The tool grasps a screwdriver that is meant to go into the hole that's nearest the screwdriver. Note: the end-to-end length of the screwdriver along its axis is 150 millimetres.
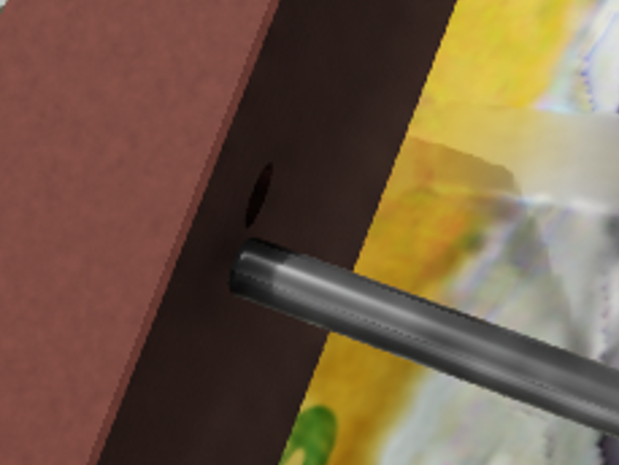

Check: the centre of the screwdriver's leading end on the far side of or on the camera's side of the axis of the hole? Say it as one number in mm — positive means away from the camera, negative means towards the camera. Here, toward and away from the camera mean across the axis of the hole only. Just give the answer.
-5.3
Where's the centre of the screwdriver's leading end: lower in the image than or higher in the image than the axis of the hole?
lower
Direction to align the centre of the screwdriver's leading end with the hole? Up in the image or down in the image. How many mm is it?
6.1 mm up
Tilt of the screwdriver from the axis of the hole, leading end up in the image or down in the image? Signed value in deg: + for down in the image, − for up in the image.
1
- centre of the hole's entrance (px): (258, 195)
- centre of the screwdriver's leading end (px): (237, 262)
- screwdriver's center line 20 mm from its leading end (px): (464, 346)
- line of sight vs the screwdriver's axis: 78 deg
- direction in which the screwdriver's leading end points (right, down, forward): [-0.92, -0.33, 0.19]
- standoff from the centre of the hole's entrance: 1.4 mm
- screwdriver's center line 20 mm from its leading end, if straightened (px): (463, 349)
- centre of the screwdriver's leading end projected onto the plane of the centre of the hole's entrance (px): (221, 257)
